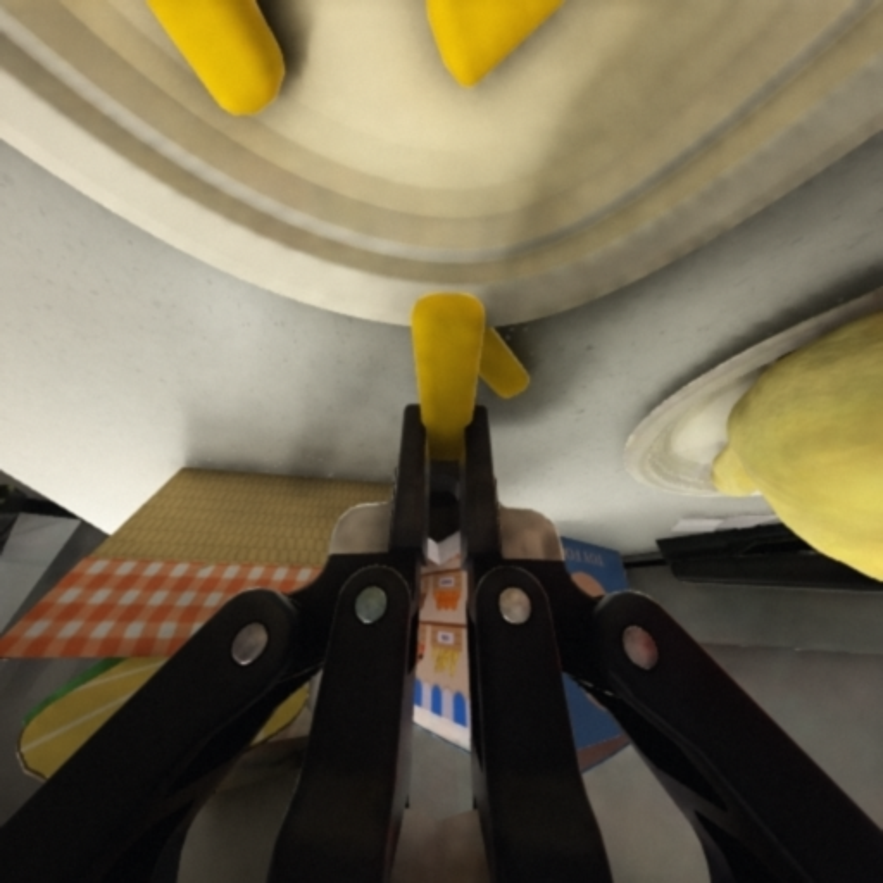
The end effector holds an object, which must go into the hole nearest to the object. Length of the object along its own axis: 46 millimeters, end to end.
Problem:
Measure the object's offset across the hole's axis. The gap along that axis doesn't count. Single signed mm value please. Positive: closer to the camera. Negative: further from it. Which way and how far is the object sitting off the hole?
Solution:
-8.0

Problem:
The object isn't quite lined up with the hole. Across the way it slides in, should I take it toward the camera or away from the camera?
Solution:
toward

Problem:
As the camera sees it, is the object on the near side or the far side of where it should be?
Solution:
the far side

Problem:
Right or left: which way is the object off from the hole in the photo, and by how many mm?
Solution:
Right, 3.0 mm

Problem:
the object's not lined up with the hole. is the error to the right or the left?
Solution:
to the right
